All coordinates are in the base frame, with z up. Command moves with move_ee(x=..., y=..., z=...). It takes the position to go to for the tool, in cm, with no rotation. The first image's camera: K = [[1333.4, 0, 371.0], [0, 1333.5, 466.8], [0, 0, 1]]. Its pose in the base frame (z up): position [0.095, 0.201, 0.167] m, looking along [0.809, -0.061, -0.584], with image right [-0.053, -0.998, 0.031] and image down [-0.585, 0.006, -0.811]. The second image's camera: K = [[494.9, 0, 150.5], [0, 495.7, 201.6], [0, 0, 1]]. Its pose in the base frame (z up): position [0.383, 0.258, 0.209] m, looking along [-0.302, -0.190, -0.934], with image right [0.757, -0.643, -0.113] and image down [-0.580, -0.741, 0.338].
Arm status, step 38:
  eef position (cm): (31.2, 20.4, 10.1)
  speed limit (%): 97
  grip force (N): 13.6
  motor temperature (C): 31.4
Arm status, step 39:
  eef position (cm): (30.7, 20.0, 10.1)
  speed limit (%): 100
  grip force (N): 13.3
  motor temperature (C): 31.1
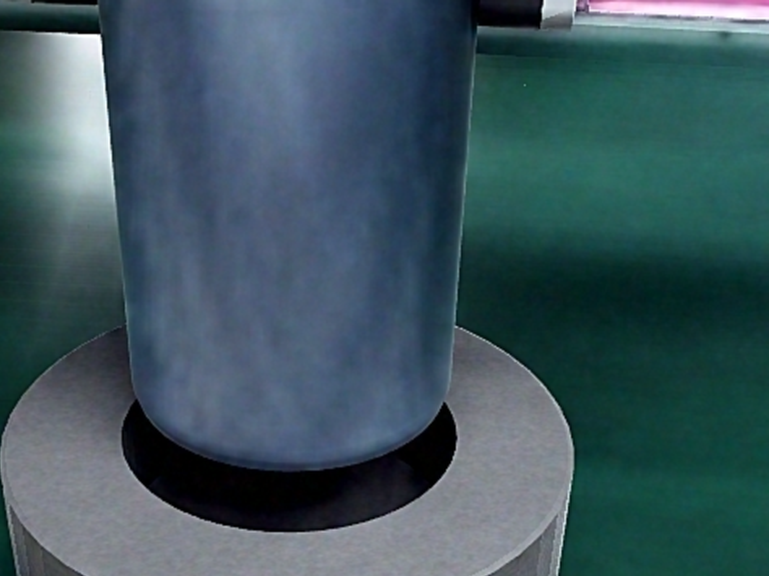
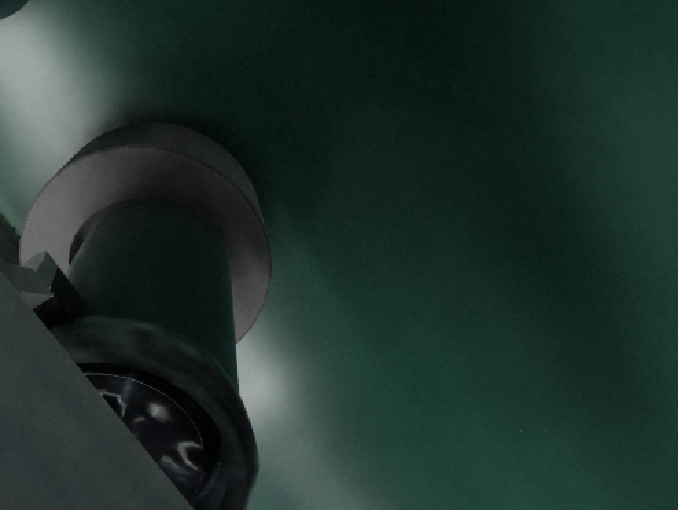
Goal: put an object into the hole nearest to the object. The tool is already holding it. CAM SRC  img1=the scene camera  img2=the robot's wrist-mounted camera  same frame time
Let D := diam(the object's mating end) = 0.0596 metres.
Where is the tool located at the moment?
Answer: (30.7, 20.0, 10.1)
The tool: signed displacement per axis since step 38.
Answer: (-0.5, -0.4, 0.0)
